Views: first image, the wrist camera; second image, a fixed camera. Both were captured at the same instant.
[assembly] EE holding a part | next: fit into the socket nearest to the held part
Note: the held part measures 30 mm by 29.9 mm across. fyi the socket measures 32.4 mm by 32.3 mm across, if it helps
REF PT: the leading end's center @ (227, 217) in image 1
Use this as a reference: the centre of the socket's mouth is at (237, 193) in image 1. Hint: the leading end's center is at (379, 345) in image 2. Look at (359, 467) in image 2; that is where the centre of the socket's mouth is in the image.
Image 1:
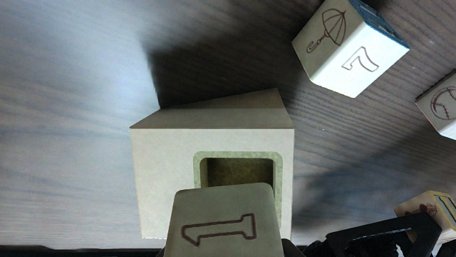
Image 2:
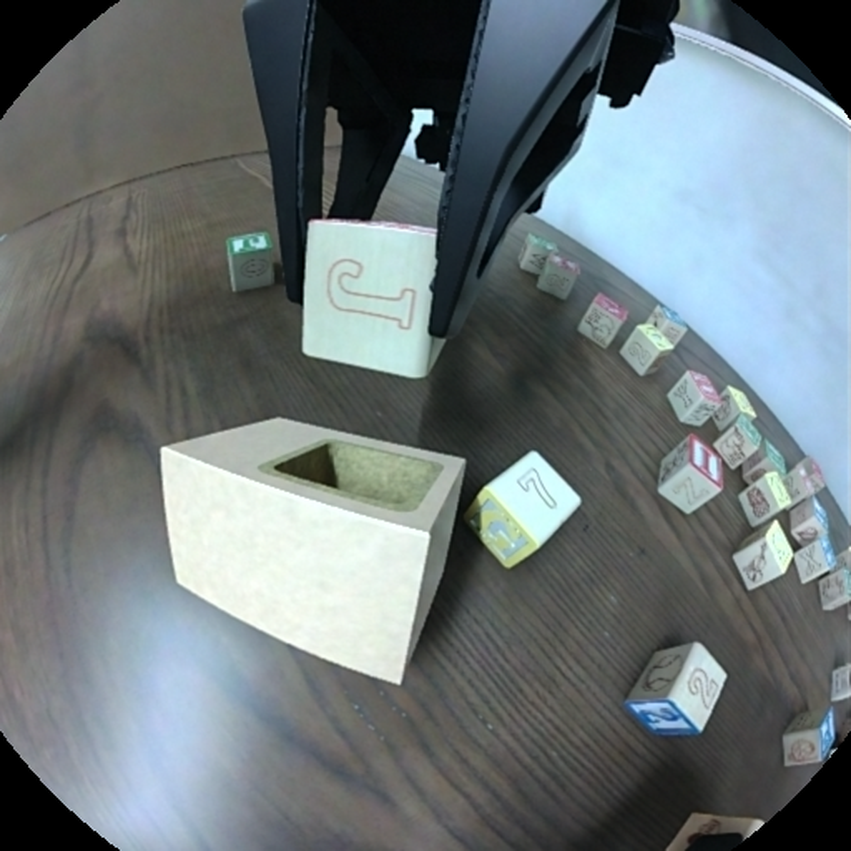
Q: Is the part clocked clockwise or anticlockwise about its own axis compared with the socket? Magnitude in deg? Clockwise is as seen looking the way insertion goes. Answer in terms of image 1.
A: 5° anticlockwise

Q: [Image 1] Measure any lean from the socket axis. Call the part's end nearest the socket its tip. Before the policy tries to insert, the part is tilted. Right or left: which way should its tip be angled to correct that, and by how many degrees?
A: Right, 8 degrees

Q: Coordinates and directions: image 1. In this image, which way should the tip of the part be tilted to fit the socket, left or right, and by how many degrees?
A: Right, 8 degrees

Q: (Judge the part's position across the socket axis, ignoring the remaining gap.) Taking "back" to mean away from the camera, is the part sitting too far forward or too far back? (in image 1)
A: too far forward

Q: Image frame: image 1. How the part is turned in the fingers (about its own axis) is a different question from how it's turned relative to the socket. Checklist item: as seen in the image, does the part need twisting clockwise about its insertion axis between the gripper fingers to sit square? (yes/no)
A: Yes

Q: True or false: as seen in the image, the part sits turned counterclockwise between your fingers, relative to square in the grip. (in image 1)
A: True

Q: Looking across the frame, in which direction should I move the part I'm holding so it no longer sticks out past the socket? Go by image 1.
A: To the right.

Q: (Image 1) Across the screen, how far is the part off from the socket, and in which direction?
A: 2 mm to the left

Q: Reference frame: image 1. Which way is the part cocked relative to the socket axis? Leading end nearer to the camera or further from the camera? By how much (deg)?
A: 20° nearer

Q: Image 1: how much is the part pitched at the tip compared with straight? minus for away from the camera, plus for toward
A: +20°
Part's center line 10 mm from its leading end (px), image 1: (227, 244)
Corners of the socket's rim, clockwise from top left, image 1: (199, 157), (275, 158), (274, 227), (202, 224)
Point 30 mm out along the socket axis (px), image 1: (232, 234)
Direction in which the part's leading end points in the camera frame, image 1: [-0.01, -0.58, 0.81]
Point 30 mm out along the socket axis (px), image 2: (375, 345)
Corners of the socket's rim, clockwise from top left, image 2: (267, 468), (331, 441), (435, 464), (402, 506)
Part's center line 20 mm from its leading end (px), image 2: (389, 267)
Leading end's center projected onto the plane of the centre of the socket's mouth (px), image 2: (364, 459)
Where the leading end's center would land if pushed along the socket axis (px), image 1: (234, 178)
